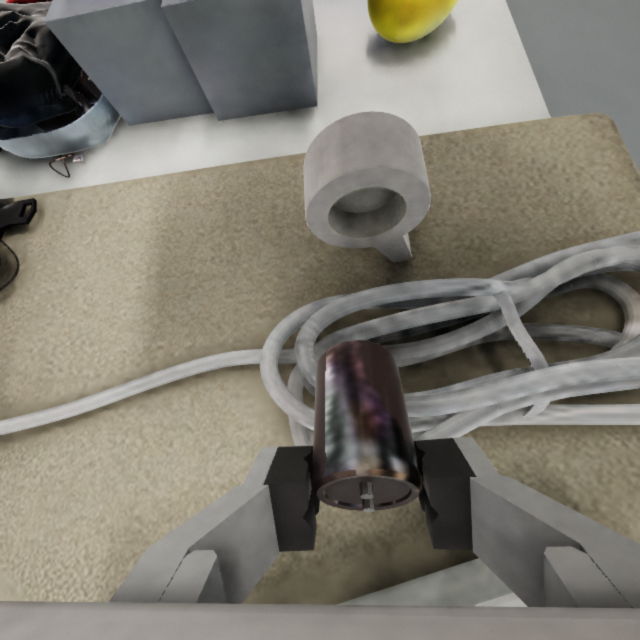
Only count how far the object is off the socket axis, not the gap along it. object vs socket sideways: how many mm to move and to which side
9.2 mm, right

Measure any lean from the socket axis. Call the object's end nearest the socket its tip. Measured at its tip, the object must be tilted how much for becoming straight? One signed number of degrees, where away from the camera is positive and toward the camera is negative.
-30°

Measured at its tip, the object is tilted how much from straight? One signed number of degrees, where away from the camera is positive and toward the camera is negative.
+30°

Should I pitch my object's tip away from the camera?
No.

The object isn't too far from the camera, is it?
Yes, it is.

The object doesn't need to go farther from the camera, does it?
No, it doesn't.

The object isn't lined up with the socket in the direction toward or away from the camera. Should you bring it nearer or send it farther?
Nearer
